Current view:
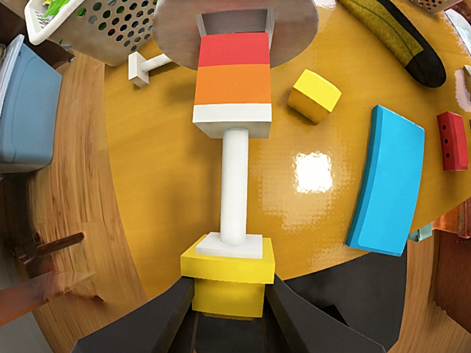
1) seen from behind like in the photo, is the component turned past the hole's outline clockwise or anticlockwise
anticlockwise
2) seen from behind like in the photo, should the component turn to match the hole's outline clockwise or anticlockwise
clockwise
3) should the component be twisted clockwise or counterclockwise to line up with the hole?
clockwise
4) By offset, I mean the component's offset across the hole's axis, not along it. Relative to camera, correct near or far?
Near
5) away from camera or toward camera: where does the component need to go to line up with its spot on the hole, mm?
toward camera, 8 mm
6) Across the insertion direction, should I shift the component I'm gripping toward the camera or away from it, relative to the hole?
I should shift it toward the camera.
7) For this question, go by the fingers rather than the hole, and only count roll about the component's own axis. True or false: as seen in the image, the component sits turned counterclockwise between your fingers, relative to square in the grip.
True
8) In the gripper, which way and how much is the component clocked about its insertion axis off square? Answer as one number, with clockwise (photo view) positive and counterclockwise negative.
-8°
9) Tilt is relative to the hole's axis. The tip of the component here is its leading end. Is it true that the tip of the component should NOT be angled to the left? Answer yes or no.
no
